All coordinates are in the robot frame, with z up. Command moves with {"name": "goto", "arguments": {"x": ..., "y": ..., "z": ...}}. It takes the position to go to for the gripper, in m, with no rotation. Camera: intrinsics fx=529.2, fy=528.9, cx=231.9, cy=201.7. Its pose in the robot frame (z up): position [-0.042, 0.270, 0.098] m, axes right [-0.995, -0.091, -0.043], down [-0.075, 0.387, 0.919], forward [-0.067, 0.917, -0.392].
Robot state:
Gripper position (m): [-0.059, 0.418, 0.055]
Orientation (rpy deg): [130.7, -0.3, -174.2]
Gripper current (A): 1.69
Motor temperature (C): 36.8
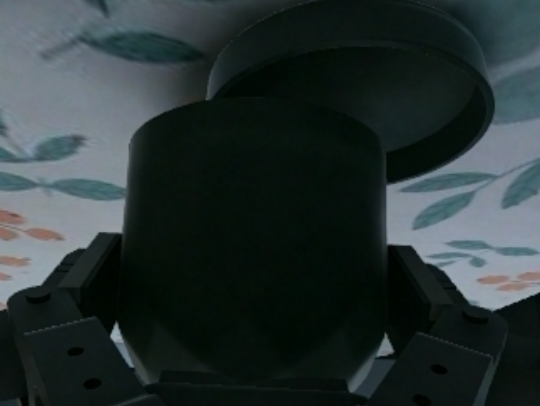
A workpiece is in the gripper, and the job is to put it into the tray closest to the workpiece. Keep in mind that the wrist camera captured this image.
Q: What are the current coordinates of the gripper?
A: [-0.059, 0.418, 0.055]

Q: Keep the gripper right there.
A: {"name": "goto", "arguments": {"x": -0.059, "y": 0.418, "z": 0.055}}

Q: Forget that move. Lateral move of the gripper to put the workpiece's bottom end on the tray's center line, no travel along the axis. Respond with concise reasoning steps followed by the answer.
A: Now at [-0.059, 0.418, 0.055]
Move by [-0.025, -0.008, 0.000]
x: -0.059 - 0.025 = -0.084
y: 0.418 - 0.008 = 0.410
z: 0.055 + 0.000 = 0.055
Final answer: {"name": "goto", "arguments": {"x": -0.084, "y": 0.410, "z": 0.055}}
